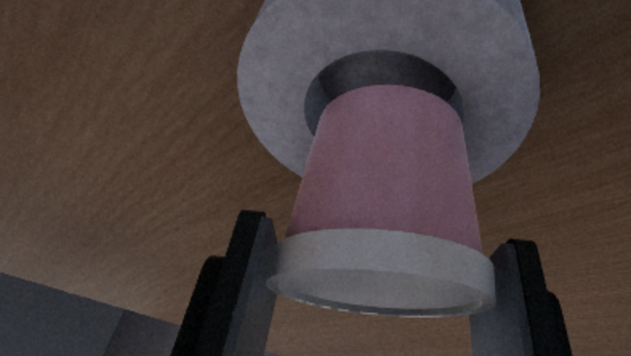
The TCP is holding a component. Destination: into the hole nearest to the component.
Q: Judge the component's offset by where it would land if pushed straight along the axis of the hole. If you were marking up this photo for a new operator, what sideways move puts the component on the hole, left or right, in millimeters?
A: Left, 3 mm
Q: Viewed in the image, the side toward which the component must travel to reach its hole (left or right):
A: Left
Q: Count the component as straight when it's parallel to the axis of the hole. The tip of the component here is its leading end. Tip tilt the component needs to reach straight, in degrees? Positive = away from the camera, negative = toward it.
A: +9°
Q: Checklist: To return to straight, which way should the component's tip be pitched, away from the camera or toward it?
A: The tip should be pitched 9° away from the camera.
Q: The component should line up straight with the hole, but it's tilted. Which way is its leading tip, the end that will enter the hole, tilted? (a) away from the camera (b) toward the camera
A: b
